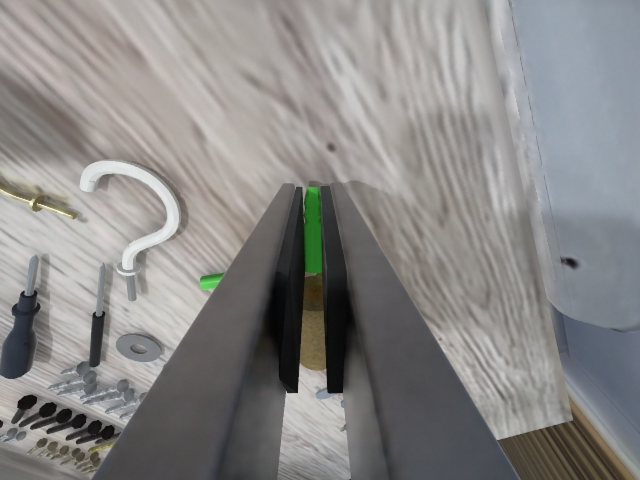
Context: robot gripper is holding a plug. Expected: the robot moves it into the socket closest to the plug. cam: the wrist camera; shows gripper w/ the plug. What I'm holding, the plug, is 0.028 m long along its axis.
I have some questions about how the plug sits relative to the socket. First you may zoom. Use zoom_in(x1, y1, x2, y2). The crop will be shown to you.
zoom_in(230, 160, 410, 340)
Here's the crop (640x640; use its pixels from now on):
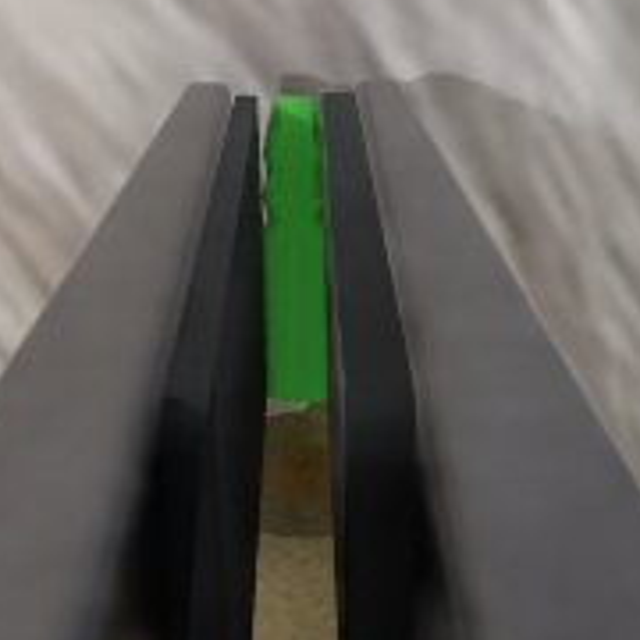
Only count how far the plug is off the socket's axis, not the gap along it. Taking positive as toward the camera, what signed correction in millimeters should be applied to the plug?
+4.2 mm
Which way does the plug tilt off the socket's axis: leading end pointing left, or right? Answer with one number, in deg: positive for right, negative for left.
-1
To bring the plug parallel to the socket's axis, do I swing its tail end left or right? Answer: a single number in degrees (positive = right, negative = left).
-1
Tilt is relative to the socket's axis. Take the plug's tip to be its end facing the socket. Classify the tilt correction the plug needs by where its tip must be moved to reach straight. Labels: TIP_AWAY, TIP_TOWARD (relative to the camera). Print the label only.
TIP_AWAY
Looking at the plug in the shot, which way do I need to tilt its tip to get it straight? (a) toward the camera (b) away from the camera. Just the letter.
b
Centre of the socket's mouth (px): (305, 469)
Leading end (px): (300, 393)
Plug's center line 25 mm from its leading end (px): (294, 130)
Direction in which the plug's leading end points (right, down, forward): [0.02, 0.99, 0.16]
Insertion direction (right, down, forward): [0.02, 0.85, 0.53]
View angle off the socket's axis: 47°
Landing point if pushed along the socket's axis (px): (302, 440)
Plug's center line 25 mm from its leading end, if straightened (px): (291, 154)
